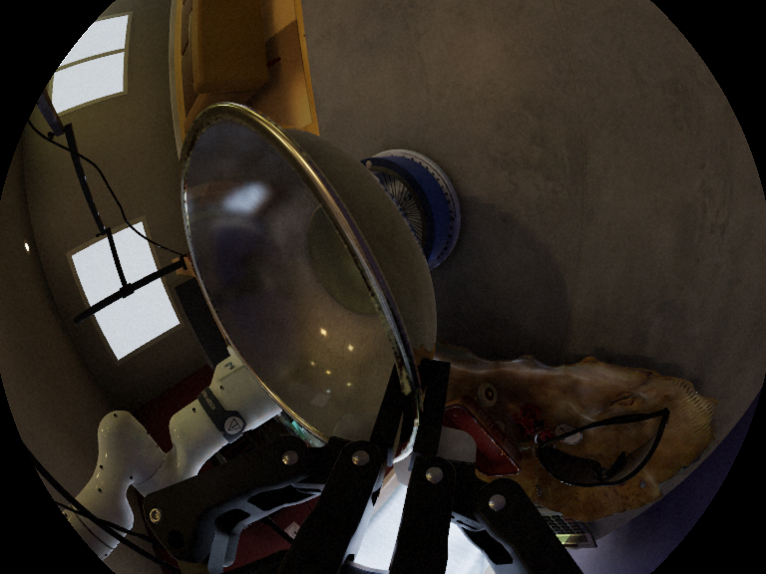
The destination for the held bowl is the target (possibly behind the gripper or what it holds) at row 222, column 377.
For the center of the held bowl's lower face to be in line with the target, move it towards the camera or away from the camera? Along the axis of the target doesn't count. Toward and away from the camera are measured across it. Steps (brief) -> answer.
Leading end at [348, 261], target at [377, 222]
Gap along the axis ≈ 35.4 mm
Pushed straight on, it lands at [381, 244]
Its miss has a component of 5.7 px away from the camera
Scale that way ≈ 1.0 px/mm
Offset = 5.7 / 1.0 = 5.7 mm
Final answer: towards
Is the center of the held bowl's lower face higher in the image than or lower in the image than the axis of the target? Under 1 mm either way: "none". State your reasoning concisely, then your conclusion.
Leading end at [348, 261], target at [377, 222]
Gap along the axis ≈ 35.4 mm
Pushed straight on, it lands at [381, 244]
Its miss has a component of 22.1 px down in the image
Scale that way ≈ 1.35 px/mm
Offset = 22.1 / 1.35 = 16.4 mm
Final answer: lower
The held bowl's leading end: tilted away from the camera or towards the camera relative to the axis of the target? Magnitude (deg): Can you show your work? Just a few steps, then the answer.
If it were straight, the held bowl would be seen about 51° from end-on
It's seen about 51° from end-on
Its tail end leans 51 - 51 = 0°
Final answer: 0 degrees
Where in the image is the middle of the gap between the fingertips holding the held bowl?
[421, 374]
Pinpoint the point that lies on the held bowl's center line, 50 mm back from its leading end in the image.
[286, 295]
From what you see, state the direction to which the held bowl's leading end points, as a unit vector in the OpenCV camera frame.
[0.60, -0.43, 0.68]
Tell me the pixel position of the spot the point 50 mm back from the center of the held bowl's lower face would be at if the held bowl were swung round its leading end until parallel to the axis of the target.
[286, 293]
